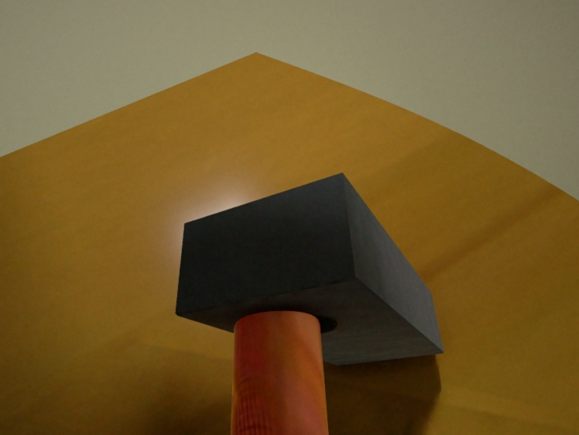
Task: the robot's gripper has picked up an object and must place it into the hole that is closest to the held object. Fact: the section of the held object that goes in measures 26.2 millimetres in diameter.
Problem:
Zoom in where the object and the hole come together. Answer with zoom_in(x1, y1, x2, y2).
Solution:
zoom_in(120, 185, 370, 435)
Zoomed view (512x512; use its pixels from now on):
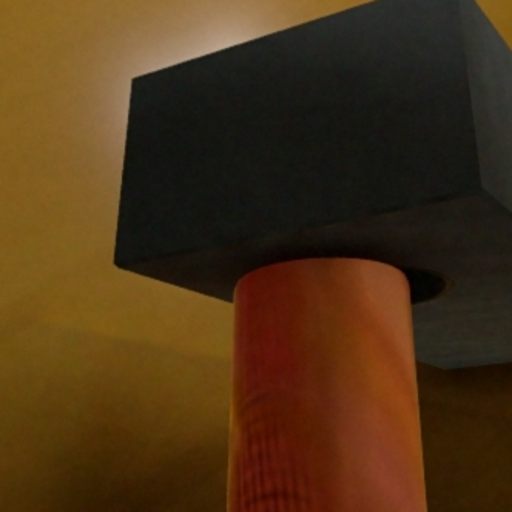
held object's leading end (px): (321, 284)
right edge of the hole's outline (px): (446, 287)
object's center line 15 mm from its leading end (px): (325, 391)
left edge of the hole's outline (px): (270, 293)
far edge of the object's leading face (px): (324, 308)
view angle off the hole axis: 77°
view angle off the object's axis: 74°
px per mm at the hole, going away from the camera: 1.5
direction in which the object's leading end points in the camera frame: [-0.05, -0.85, 0.52]
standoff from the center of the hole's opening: 1.9 mm
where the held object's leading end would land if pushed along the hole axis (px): (321, 272)
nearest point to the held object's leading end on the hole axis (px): (358, 302)
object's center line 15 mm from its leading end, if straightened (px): (324, 392)
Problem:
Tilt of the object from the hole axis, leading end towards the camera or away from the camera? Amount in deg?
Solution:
3° away
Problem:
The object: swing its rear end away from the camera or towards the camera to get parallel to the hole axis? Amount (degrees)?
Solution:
3° away
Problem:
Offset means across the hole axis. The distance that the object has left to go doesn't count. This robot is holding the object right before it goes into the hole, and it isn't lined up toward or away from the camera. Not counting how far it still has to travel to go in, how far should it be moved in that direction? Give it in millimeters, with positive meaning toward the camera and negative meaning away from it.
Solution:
-12.6 mm
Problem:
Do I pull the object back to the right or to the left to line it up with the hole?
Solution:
right
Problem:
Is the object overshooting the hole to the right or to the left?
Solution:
left
